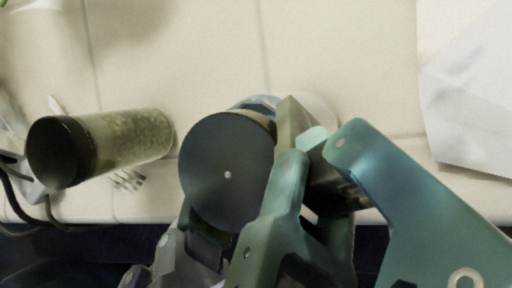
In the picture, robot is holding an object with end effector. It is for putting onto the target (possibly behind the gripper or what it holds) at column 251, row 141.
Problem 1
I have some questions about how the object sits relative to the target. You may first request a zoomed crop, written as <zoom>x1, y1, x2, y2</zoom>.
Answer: <zoom>180, 20, 410, 250</zoom>
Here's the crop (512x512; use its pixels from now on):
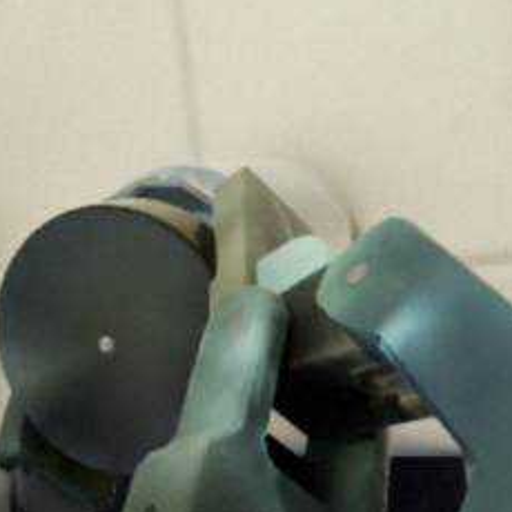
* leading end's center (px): (142, 327)
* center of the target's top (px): (159, 270)
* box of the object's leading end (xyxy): [34, 198, 265, 450]
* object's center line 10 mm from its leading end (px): (114, 341)
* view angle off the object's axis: 30°
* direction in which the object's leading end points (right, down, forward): [0.42, -0.17, 0.89]
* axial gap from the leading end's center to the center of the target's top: 28.6 mm
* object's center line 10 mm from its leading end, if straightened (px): (114, 339)
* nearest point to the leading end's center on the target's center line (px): (89, 291)
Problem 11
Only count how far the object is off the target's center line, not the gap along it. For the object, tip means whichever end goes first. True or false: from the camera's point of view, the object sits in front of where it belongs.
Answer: True
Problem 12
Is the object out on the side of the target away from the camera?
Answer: No
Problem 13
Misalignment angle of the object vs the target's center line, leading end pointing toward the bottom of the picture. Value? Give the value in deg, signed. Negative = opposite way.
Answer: -2
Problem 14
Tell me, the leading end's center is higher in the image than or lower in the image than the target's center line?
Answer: lower
